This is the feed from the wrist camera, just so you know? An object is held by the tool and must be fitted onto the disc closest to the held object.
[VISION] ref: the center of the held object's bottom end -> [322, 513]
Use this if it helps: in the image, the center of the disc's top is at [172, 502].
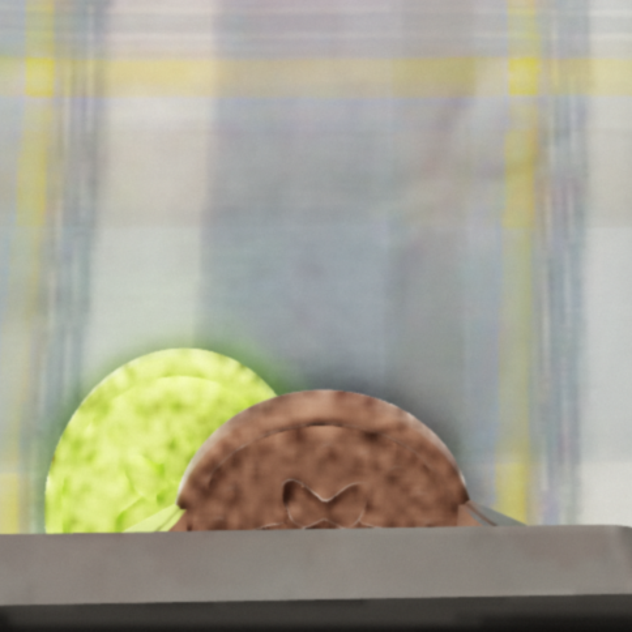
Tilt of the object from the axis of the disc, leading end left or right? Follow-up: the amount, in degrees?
1.7° left
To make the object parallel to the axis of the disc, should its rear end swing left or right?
left
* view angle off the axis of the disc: 27.0°
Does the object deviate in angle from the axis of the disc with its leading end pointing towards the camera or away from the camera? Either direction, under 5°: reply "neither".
towards
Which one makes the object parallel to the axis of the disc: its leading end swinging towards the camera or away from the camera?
away
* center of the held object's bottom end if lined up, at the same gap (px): [166, 524]
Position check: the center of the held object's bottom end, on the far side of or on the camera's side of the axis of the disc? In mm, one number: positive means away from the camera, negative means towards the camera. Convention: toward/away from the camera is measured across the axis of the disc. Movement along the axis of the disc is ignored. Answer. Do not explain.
-3.9
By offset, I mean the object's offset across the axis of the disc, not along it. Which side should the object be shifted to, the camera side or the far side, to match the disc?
The far side, 3.9 mm.
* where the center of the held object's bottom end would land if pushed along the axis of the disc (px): [321, 491]
